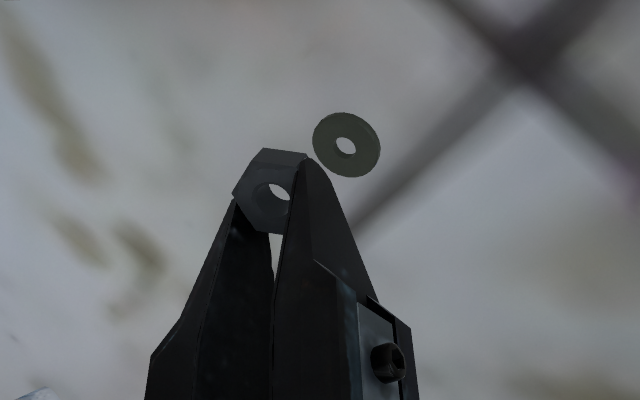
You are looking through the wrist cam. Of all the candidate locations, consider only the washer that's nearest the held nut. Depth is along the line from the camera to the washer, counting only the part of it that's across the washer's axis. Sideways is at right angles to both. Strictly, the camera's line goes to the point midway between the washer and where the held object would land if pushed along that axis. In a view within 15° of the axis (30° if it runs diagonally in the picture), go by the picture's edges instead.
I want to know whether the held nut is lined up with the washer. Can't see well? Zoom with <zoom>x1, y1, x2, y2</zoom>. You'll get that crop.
<zoom>190, 40, 390, 240</zoom>
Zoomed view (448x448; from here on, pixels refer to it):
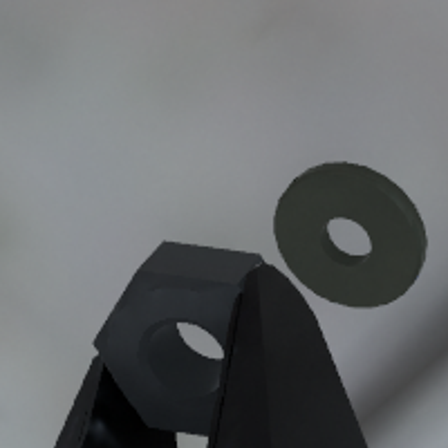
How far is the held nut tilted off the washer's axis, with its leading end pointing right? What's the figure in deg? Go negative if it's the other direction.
-2
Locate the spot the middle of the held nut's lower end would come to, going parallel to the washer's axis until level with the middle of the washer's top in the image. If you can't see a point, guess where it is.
[308, 205]
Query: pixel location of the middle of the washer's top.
[345, 242]
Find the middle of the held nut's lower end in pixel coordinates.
[215, 321]
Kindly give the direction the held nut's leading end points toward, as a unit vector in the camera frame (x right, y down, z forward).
[0.28, -0.46, 0.85]
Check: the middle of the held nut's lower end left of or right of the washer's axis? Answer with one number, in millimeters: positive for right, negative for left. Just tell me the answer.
-5.2
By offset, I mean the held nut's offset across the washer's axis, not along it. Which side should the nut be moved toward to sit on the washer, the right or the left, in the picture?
right
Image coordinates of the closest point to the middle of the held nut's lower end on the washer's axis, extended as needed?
[257, 362]
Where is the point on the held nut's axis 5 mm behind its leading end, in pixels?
[196, 346]
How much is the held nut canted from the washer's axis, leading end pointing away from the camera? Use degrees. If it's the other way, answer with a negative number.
10
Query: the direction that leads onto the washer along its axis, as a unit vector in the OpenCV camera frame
[0.38, -0.55, 0.75]
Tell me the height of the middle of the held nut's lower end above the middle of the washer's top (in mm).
22.0 mm
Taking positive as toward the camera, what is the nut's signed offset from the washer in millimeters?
+0.9 mm
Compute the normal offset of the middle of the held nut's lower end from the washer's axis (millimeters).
5.3 mm
